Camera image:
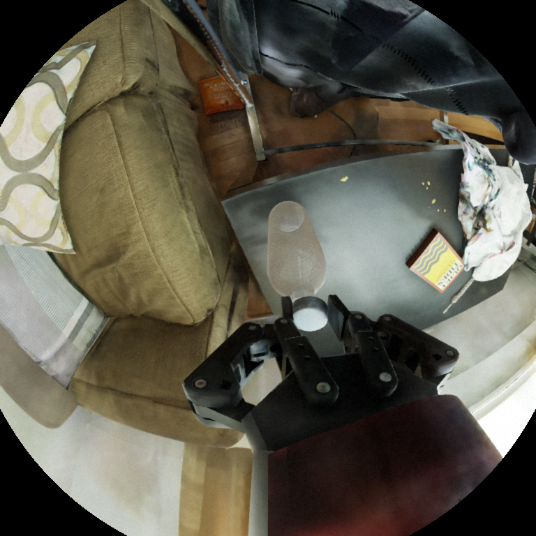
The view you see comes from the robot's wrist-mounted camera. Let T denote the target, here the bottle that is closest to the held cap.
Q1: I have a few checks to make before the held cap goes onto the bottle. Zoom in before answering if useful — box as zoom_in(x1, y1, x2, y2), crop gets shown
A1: zoom_in(270, 230, 370, 330)
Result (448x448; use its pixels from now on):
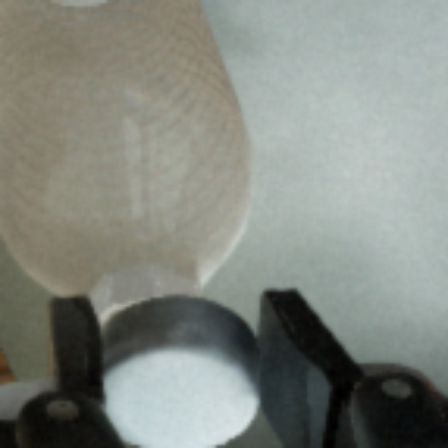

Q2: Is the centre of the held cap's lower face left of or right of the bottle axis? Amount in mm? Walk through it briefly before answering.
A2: Leading end at (178, 352), bottle at (146, 342)
Gap along the axis ≈ 4.9 mm
Pushed straight on, it lands at (174, 333)
Its miss has a component of 29.6 px right
Scale that way ≈ 5.26 px/mm
Offset = 29.6 / 5.26 = 5.6 mm
Final answer: right, 5.6 mm

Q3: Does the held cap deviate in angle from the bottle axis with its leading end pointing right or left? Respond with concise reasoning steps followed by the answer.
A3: Leading end at (178, 352)
10 mm back along its center line: (175, 392)
If it were straight, that would be at (186, 393)
The difference has a component of 10.8 px left
At about 5.6 px/mm, that's 10.8 / 5.6 = 1.9 mm
Its rear end leans asin(1.9 / 10) = 11° that way, so its leading end points right
Final answer: right

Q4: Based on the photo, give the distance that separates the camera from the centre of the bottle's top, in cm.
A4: 18.0 cm

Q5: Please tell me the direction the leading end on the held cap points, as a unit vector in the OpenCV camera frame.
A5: [0.20, -0.57, 0.79]
